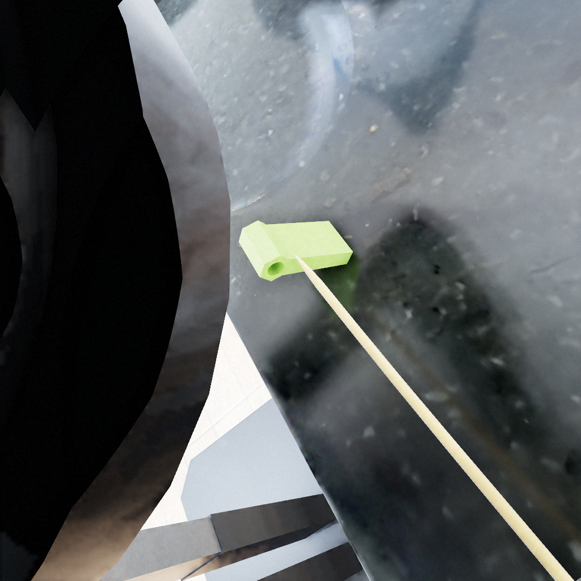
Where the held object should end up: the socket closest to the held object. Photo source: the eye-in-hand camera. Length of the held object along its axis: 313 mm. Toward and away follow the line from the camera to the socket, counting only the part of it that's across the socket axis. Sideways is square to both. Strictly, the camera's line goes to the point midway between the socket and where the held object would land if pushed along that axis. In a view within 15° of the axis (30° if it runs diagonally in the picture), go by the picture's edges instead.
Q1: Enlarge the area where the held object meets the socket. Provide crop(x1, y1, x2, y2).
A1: crop(240, 190, 340, 290)
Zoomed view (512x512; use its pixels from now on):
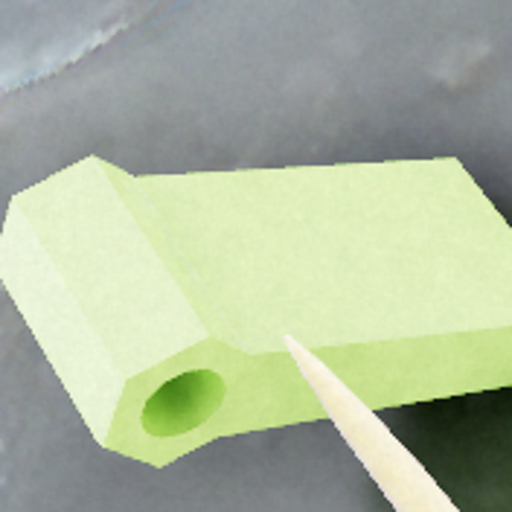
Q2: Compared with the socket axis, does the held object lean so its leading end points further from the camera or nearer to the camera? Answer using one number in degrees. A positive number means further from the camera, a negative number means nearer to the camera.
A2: 4
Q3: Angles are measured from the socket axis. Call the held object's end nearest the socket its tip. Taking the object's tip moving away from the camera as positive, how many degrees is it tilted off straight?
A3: 4°
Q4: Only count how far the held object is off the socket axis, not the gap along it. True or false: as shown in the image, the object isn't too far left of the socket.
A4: True
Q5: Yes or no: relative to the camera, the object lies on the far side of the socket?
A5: No
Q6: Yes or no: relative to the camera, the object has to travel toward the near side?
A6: No
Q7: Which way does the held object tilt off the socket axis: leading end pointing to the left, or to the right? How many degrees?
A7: Left, 5°
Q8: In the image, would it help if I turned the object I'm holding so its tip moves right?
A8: Yes
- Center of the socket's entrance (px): (183, 403)
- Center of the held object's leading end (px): (286, 337)
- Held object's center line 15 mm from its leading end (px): (367, 434)
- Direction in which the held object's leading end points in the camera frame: [-0.49, -0.64, 0.58]
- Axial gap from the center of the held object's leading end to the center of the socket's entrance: 6.5 mm
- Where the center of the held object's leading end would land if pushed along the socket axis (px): (255, 292)
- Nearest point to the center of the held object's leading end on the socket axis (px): (211, 448)
